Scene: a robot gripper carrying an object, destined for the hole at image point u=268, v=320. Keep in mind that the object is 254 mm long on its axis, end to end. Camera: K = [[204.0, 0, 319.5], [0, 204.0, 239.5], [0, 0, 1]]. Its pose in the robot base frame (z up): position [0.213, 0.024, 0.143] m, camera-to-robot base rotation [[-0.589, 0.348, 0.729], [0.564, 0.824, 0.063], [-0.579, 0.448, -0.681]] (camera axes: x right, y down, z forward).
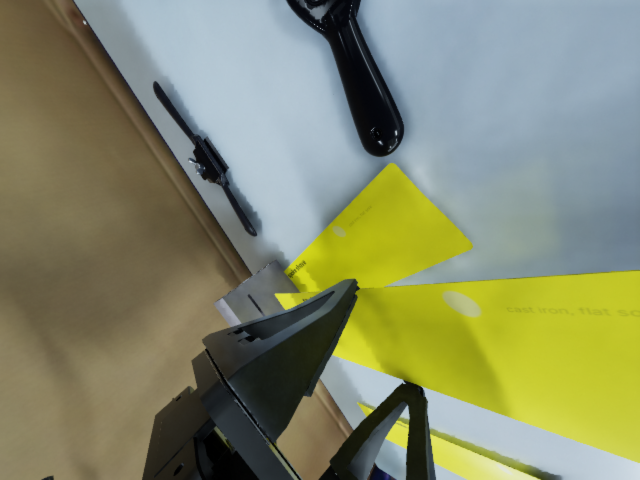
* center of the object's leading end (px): [292, 320]
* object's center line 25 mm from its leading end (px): [303, 322]
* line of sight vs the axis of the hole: 23.0 degrees
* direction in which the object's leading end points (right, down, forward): [-0.55, 0.24, 0.80]
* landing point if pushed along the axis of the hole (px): [281, 322]

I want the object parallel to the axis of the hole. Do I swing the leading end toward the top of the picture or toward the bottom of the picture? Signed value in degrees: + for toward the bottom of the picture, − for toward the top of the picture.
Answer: 7.0

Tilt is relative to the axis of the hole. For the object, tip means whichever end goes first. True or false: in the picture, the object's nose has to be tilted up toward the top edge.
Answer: False

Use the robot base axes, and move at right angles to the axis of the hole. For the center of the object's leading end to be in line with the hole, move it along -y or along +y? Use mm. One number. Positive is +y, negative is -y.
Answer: -13

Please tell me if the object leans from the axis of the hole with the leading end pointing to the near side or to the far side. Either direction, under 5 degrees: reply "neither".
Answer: neither

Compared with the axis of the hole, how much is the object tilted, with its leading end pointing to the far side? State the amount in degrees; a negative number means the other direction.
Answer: 3.6

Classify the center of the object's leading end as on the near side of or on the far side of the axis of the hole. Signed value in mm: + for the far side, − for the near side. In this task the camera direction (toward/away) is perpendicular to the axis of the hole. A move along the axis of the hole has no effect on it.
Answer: 17

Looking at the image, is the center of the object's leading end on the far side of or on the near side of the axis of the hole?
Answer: far side

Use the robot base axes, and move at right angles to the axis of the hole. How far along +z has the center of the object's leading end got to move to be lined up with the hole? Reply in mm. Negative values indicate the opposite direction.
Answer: 11

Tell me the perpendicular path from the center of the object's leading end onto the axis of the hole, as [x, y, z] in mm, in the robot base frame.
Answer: [0.0, -13.0, 11.2]

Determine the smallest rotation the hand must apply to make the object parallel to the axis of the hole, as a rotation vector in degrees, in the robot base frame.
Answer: [0, -7, 4]
